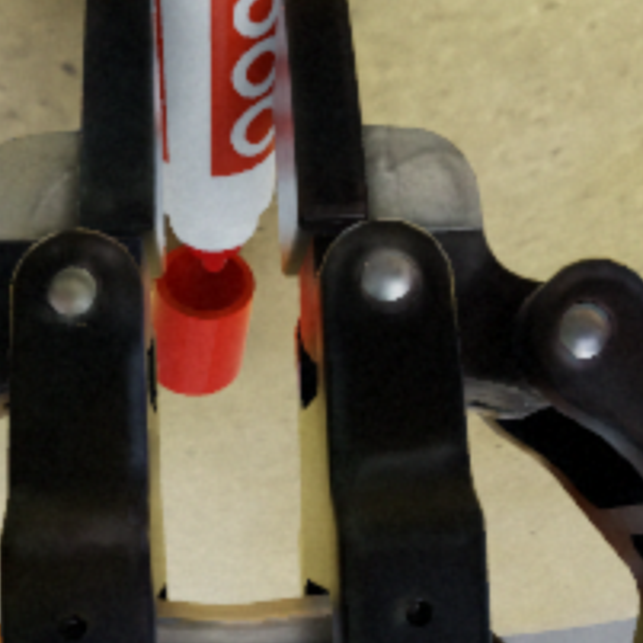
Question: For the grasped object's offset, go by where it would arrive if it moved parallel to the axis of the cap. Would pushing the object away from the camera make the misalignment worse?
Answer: No
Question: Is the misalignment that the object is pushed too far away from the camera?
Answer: No
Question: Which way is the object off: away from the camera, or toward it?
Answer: toward
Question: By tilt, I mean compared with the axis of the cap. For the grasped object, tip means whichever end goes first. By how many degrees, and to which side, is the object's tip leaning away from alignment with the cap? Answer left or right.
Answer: 6 degrees, right
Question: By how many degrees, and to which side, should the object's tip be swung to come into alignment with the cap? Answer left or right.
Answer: 6 degrees, left
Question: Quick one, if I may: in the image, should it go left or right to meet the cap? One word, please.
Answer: left
